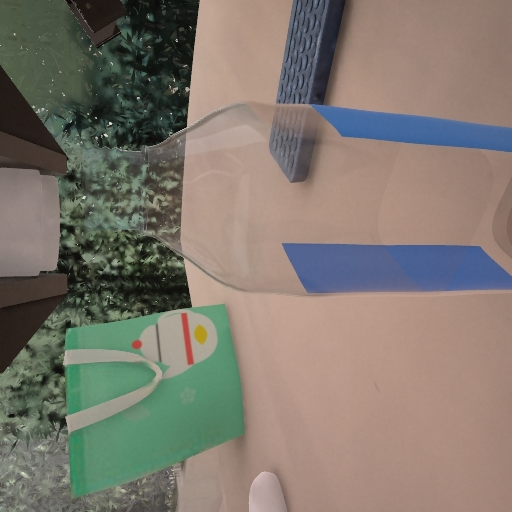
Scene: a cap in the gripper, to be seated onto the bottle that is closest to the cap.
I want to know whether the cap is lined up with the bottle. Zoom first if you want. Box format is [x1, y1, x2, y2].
[0, 90, 280, 370]
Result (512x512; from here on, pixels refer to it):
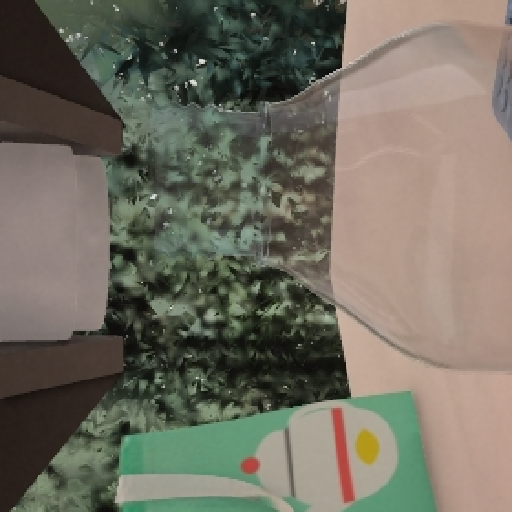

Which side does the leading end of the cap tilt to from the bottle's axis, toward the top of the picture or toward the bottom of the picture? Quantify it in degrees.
down, 1°

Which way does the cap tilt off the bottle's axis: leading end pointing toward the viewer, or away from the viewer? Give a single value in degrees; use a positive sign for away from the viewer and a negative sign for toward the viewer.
11
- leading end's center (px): [99, 244]
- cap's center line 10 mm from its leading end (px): [33, 242]
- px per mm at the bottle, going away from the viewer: 0.3
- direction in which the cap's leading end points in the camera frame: [0.88, 0.00, 0.47]
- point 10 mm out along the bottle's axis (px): [103, 177]
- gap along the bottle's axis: 10.5 mm
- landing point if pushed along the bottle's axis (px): [165, 245]
